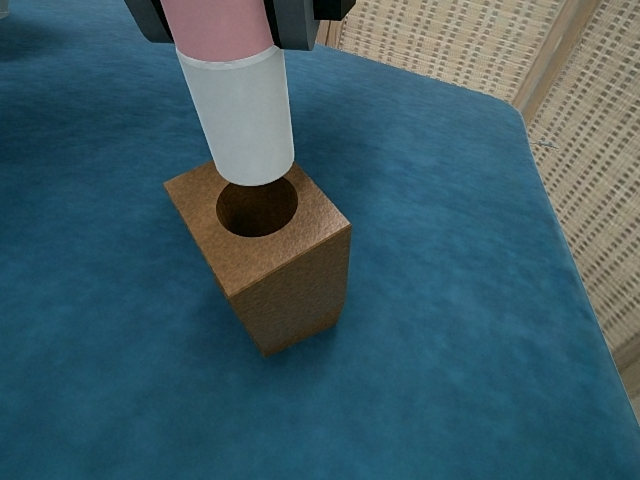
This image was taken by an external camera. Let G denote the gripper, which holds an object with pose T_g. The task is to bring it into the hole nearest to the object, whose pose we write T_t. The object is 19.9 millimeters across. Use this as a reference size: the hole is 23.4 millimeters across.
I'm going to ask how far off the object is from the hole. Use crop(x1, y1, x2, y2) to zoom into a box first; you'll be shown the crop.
crop(80, 0, 450, 370)
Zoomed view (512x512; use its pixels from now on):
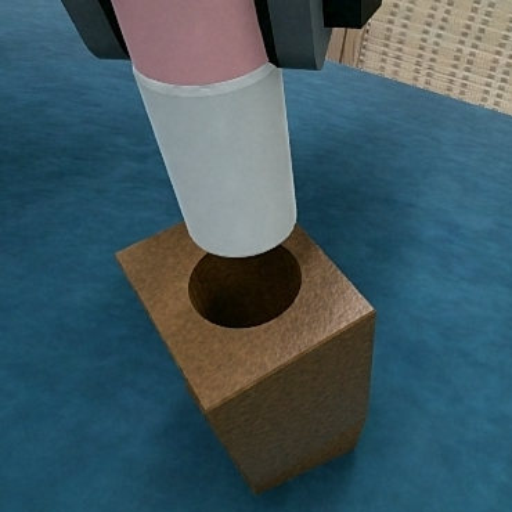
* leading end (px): (243, 221)
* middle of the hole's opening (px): (245, 280)
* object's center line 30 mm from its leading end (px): (205, 49)
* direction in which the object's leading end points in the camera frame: [0.02, 0.59, 0.81]
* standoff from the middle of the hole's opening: 13.8 mm
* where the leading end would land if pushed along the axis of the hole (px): (255, 269)
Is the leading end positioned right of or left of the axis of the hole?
right
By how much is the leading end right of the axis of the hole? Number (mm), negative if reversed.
2.7
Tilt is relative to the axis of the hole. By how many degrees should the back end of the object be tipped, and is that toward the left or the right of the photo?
2°, toward the left.
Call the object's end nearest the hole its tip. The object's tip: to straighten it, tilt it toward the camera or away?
Away, by 4°.
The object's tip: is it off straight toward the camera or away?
Toward, by 4°.
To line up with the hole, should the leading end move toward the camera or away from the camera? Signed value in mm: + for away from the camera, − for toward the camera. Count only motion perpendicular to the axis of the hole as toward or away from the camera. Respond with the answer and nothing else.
-2.2
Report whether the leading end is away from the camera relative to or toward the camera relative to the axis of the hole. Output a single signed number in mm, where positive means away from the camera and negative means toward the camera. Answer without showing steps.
2.2
